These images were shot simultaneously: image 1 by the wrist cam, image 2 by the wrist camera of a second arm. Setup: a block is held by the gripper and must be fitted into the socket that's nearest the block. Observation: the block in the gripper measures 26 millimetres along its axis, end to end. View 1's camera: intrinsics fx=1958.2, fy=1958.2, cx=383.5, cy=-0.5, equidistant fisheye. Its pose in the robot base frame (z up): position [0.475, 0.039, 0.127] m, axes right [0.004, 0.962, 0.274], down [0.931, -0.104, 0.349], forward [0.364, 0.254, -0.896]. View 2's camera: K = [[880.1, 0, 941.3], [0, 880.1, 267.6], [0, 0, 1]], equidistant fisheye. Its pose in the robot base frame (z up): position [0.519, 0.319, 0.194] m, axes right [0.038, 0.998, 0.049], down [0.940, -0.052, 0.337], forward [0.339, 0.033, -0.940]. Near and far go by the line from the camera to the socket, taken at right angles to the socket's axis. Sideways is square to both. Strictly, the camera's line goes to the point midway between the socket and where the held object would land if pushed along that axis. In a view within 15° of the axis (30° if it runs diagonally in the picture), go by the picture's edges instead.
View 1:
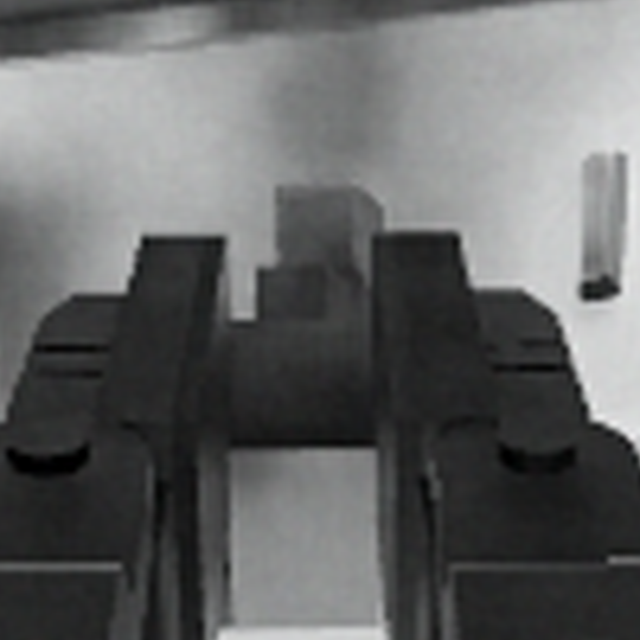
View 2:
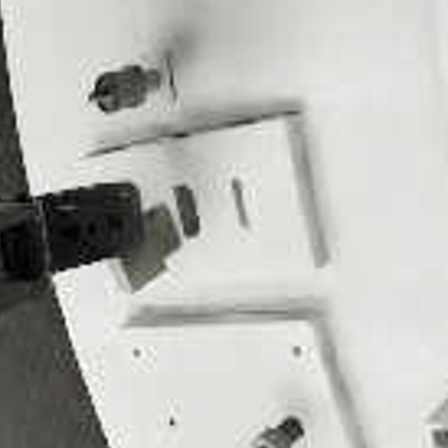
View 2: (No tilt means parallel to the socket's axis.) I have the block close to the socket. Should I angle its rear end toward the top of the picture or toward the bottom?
Top
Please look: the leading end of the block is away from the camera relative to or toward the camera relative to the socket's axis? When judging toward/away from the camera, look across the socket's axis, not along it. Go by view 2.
away
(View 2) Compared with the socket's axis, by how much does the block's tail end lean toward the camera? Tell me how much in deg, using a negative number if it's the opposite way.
-16
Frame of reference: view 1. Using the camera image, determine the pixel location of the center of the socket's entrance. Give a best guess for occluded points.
(332, 269)
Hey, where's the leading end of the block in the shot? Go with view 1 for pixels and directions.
(305, 337)
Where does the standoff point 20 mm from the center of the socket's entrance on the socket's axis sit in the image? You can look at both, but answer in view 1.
(391, 380)
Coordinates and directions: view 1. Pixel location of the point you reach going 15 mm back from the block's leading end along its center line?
(305, 450)
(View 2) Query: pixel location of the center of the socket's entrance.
(187, 210)
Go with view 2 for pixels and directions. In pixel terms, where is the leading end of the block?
(170, 226)
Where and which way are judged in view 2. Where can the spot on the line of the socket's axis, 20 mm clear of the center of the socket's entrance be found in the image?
(149, 229)
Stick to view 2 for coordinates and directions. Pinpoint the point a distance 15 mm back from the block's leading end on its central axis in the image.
(138, 247)
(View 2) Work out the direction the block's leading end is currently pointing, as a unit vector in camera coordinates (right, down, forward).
[0.19, -0.48, 0.86]
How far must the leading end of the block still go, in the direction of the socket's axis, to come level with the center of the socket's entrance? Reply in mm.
6.2 mm
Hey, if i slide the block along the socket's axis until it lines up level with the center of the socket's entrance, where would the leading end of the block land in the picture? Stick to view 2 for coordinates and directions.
(182, 220)
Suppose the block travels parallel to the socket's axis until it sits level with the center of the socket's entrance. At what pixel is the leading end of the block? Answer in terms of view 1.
(289, 303)
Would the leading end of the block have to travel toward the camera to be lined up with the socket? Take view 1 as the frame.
yes
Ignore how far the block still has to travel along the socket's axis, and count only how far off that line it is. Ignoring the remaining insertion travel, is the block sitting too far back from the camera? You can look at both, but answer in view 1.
Yes.
